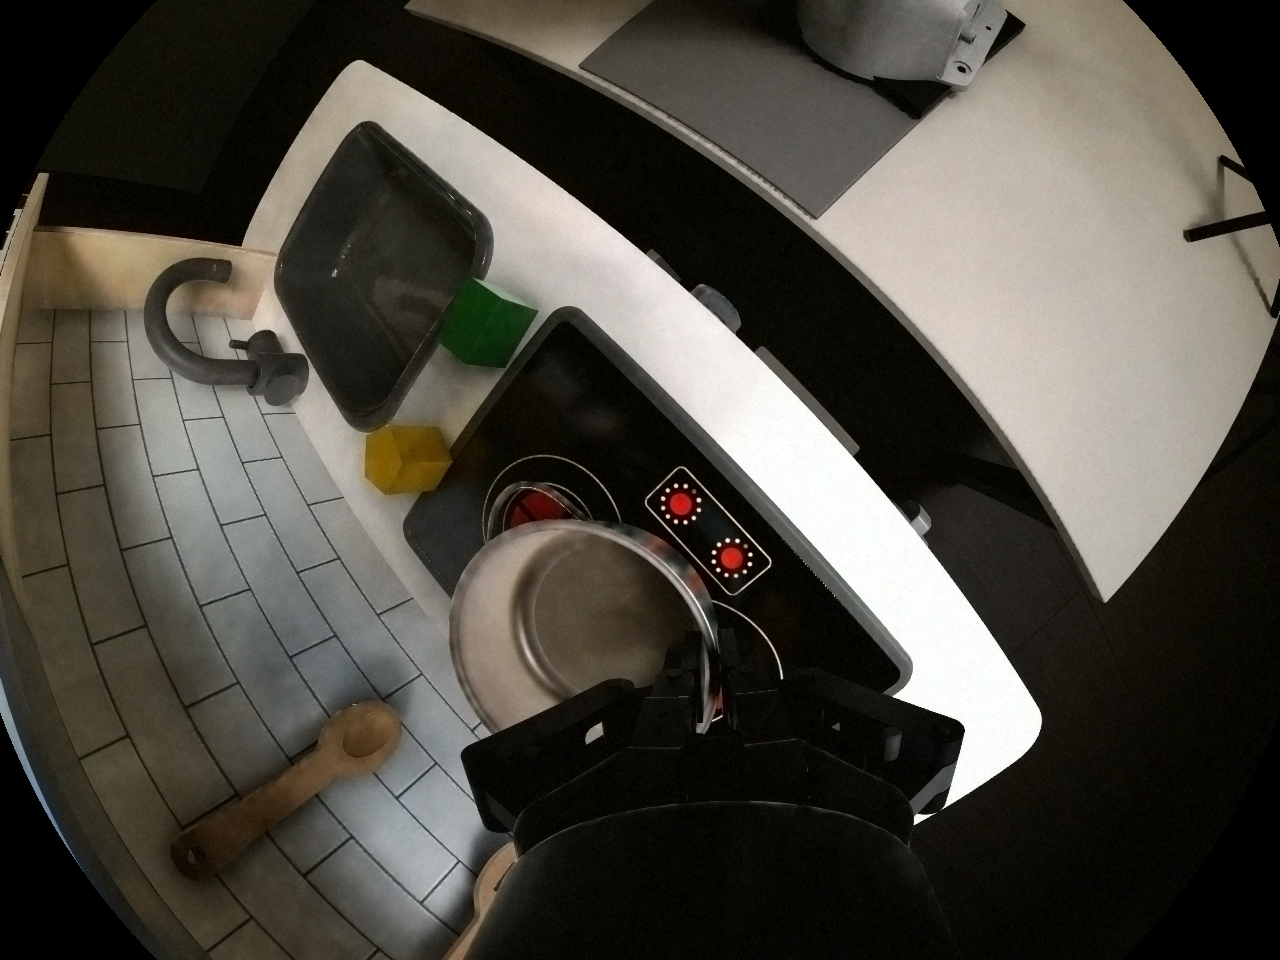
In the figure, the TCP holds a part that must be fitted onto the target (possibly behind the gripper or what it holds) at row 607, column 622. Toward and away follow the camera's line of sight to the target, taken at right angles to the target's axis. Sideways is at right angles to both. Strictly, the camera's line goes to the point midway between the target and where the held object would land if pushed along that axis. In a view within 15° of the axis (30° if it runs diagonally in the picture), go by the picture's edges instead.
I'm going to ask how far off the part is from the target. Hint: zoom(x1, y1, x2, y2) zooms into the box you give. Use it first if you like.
zoom(250, 130, 1020, 900)
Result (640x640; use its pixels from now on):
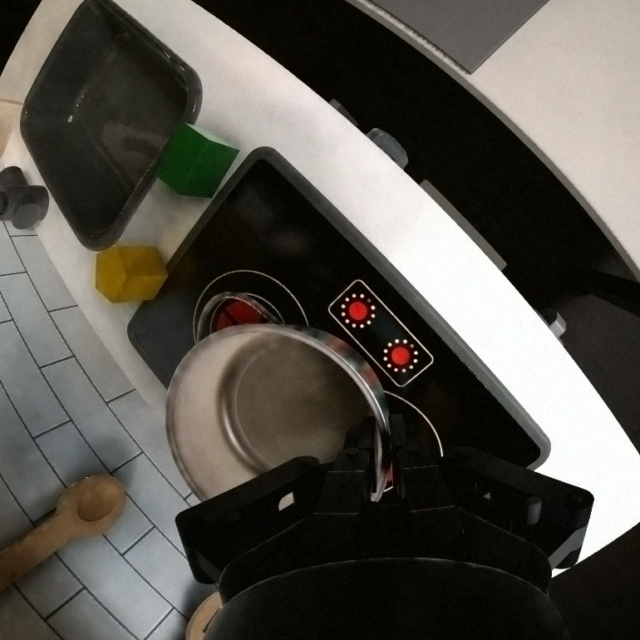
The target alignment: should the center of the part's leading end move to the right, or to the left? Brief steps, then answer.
Leading end at (299, 413), target at (309, 396)
Gap along the axis ≈ 21.3 mm
Pushed straight on, it lands at (311, 399)
Its miss has a component of 3.0 px to the right
Scale that way ≈ 1.52 px/mm
Offset = 3.0 / 1.52 = 2.0 mm
So: left
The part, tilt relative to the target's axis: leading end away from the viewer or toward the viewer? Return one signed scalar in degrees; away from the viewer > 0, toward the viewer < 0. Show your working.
Leading end at (299, 413)
50 mm back along its center line: (267, 444)
If it were straight, that would be at (263, 454)
The difference has a component of 9.2 px toward the viewer
At about 1.48 px/mm, that's 9.2 / 1.48 = 6.2 mm
Its rear end leans asin(6.2 / 50) = 7° that way, so its leading end points away from the viewer
So: 7
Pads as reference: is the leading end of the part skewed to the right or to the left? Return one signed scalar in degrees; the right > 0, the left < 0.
8
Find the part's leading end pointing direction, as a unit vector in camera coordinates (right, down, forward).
[0.26, -0.03, 0.97]
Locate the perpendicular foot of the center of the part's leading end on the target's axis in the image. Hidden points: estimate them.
(297, 410)
